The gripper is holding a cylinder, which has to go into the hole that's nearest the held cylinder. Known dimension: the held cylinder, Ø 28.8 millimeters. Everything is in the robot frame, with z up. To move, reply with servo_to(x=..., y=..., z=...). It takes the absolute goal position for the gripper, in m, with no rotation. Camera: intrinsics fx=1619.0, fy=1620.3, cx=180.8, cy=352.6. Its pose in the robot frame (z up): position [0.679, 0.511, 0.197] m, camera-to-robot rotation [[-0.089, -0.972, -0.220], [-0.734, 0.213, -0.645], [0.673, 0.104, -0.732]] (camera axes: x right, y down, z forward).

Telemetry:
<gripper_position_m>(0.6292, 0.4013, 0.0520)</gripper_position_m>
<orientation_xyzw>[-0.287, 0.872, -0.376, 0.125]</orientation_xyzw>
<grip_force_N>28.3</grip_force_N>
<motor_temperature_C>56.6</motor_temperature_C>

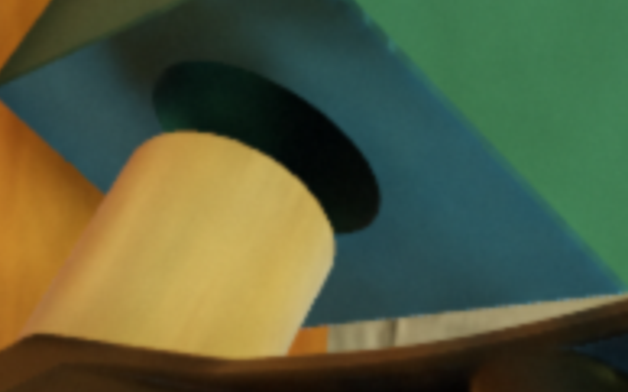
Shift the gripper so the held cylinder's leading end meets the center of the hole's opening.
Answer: servo_to(x=0.6359, y=0.3940, z=0.0515)
